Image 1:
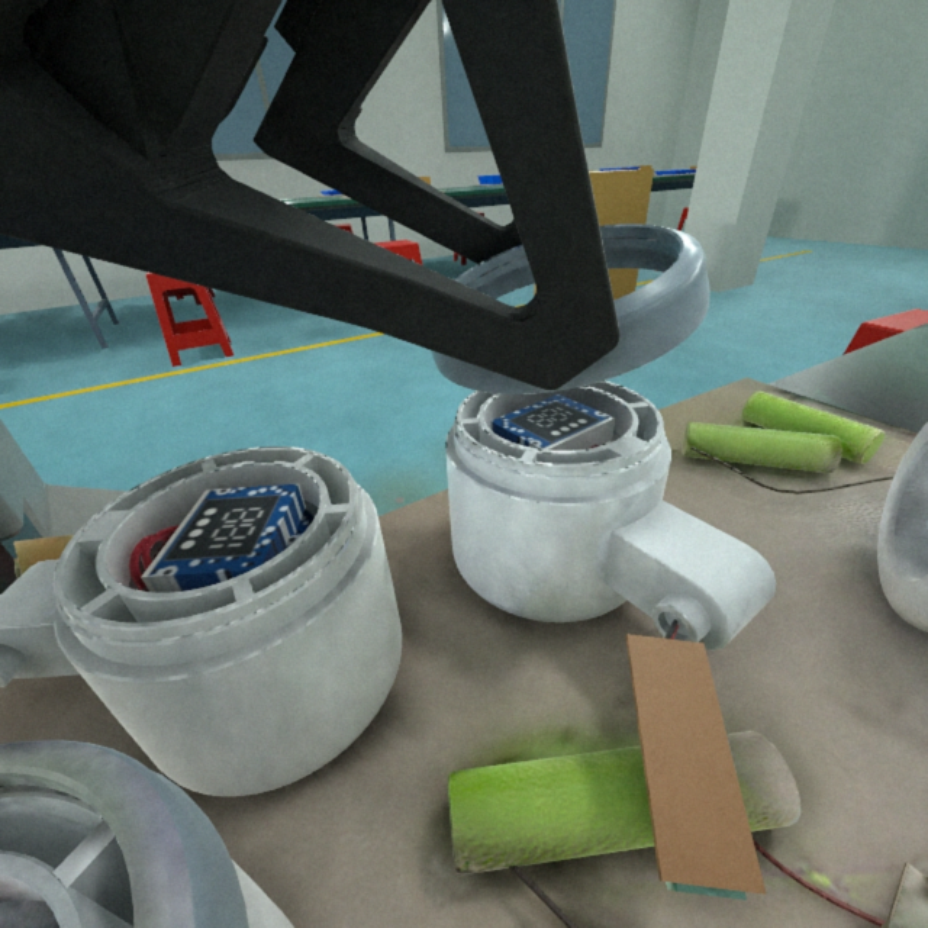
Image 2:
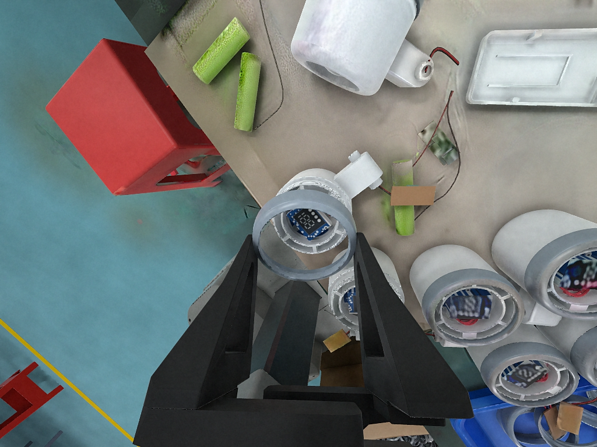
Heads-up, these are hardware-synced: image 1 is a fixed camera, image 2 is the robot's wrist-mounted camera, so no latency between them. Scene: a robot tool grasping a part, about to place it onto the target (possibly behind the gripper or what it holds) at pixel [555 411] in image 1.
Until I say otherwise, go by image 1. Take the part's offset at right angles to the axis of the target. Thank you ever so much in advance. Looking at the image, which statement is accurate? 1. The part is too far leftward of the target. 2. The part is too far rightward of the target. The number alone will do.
1
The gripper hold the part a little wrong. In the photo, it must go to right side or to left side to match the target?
Right side
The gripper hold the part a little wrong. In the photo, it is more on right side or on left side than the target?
Left side
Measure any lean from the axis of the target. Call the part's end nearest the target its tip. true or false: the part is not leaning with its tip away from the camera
false
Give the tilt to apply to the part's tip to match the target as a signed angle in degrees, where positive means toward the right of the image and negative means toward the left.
-12°
